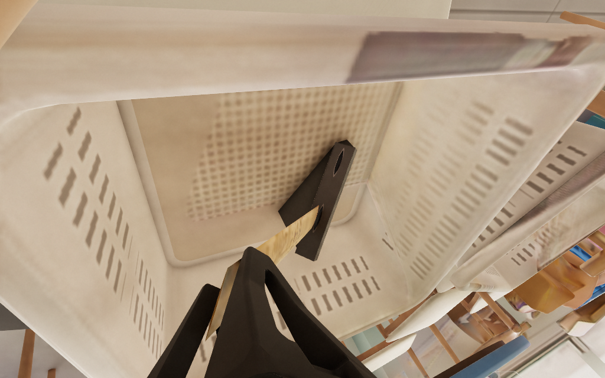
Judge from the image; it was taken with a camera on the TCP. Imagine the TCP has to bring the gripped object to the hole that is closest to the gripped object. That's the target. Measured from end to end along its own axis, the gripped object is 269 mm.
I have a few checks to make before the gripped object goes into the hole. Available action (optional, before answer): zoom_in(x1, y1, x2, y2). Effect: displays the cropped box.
zoom_in(240, 170, 340, 270)
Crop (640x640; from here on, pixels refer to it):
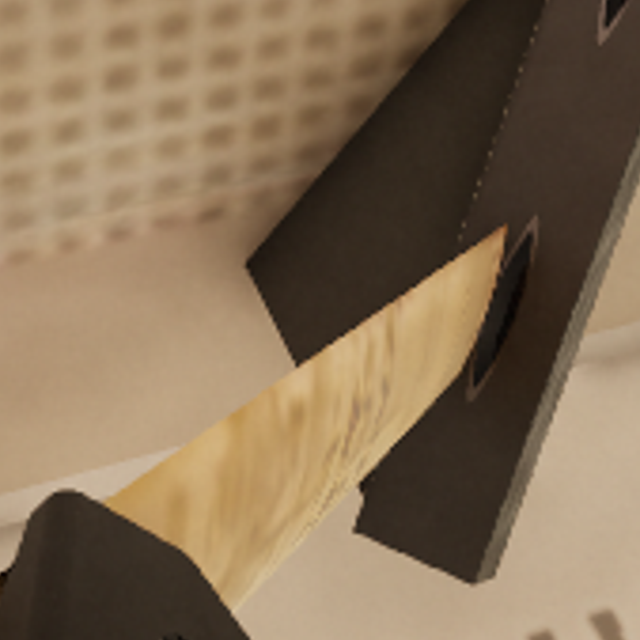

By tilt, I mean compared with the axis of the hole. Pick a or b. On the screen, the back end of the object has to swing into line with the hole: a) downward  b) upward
b

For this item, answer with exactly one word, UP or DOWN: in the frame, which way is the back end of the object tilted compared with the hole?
DOWN

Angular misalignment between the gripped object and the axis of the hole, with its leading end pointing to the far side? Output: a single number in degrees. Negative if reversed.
+8

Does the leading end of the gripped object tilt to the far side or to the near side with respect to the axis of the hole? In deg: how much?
Far side, 8°

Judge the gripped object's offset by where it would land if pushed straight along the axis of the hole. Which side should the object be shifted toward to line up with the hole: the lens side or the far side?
the lens side
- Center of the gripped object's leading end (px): [481, 301]
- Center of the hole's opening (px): [503, 309]
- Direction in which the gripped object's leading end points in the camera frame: [0.19, -0.04, 0.98]
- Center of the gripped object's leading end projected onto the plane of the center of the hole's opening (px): [488, 302]
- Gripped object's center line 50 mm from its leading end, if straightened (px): [404, 292]
